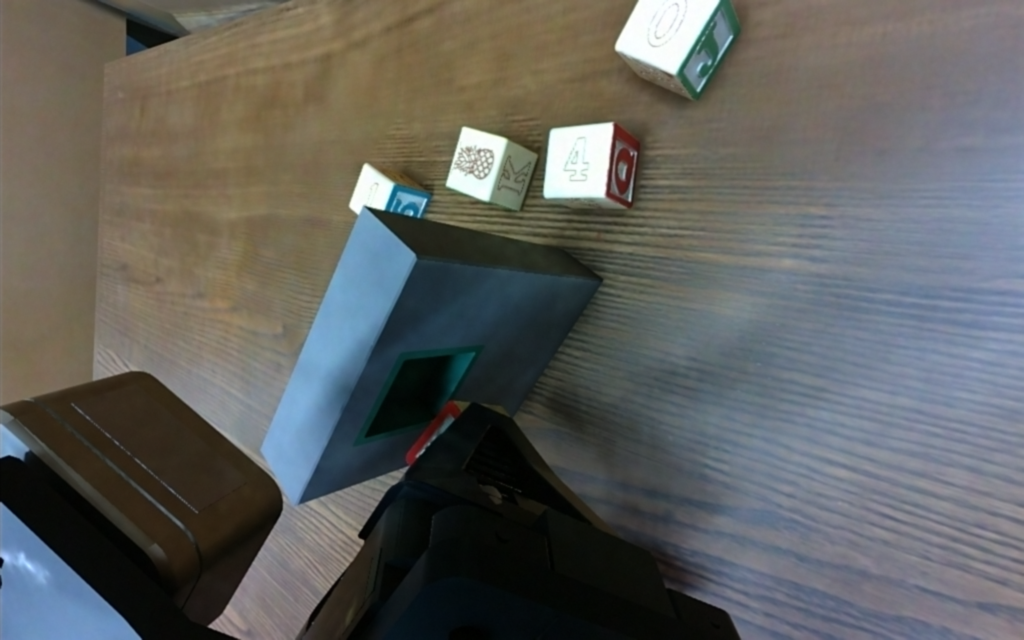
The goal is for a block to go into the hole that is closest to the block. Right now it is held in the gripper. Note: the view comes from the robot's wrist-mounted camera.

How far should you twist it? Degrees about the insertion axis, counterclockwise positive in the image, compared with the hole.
+10
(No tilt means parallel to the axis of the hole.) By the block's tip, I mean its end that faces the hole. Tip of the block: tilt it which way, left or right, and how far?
6° to the left
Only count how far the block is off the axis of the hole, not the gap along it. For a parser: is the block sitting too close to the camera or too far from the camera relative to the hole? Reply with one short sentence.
It is too far from the camera.
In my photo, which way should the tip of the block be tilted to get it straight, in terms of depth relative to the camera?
Toward the camera
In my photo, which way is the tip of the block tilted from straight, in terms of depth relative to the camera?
Away from the camera
